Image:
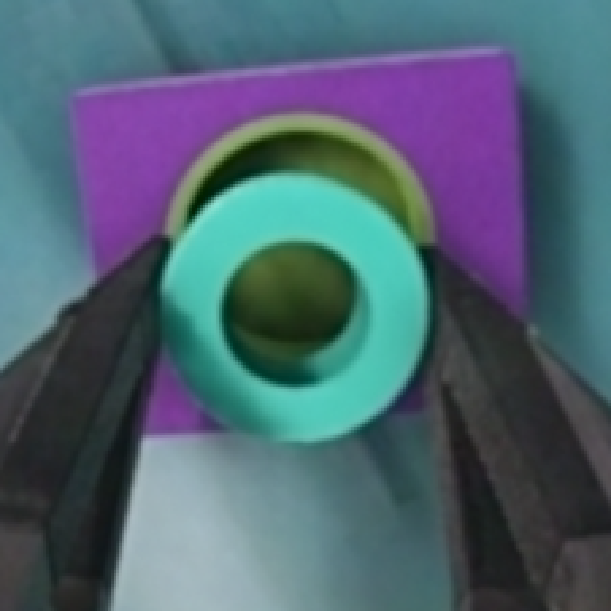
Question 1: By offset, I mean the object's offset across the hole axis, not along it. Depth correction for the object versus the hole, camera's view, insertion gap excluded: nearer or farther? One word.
nearer
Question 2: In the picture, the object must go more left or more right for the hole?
More right
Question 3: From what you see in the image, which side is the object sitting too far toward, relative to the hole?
The left
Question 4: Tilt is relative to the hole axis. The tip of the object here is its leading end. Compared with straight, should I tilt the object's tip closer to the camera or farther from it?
Closer to the camera.
